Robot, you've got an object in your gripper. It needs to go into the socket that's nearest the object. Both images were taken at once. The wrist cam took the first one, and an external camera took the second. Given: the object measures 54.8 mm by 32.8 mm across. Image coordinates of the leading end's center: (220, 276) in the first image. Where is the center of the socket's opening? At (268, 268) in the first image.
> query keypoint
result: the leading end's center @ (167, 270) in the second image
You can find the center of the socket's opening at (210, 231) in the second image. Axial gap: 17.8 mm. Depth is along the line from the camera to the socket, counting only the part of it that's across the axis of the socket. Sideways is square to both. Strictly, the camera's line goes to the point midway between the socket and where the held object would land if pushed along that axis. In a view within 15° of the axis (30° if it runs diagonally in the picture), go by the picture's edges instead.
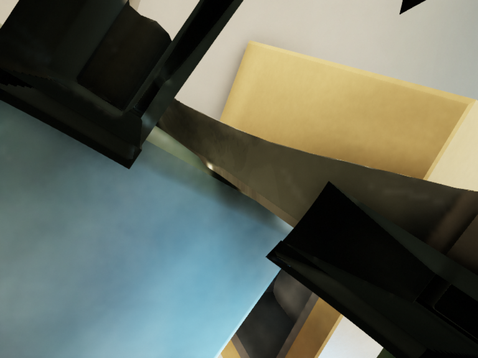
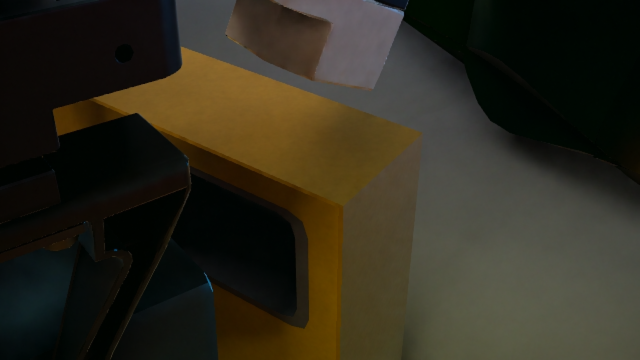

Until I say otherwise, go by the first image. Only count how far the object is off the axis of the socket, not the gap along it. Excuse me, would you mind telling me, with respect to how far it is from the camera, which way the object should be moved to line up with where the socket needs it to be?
Nearer the camera

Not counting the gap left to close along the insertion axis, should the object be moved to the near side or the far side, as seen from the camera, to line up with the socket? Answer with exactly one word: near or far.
near

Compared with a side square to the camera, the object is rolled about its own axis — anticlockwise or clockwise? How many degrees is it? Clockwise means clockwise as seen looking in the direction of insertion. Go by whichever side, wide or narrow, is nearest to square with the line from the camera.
Clockwise, 29.5°

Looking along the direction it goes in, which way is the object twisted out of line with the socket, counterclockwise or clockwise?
It's twisted 2.5° counterclockwise out of line.

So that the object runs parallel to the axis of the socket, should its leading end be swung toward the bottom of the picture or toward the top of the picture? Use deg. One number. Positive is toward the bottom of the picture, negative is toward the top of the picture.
-10.9

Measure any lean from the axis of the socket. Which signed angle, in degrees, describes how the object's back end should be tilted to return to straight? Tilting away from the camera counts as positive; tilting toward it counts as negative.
+14.9°

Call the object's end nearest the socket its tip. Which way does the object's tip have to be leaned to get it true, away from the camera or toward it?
Toward
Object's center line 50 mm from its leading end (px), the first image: (33, 231)
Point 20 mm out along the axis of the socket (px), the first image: (215, 270)
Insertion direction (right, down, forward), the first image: [0.80, 0.13, 0.58]
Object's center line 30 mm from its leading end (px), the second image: (48, 319)
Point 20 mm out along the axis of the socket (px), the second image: (155, 274)
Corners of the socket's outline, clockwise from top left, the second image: (125, 143), (294, 220), (297, 322), (143, 240)
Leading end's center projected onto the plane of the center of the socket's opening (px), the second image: (215, 232)
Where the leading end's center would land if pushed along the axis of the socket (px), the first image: (267, 274)
